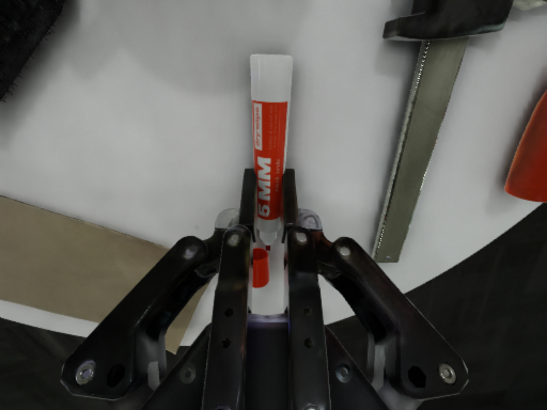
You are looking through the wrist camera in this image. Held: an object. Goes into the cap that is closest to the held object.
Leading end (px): [268, 249]
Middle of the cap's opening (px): [257, 254]
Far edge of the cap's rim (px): [258, 248]
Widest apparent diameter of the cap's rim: 17 px
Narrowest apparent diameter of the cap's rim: 11 px
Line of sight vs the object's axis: 46°
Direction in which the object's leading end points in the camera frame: [-0.03, 0.84, 0.54]
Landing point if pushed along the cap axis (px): [267, 252]
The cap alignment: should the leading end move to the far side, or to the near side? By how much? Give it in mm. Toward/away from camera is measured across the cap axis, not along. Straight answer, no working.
1.5 mm to the near side
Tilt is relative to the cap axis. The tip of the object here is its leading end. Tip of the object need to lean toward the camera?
Yes
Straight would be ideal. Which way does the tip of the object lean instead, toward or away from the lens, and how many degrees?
Away from the lens, 5°
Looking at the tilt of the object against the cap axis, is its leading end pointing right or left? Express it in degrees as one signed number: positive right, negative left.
1
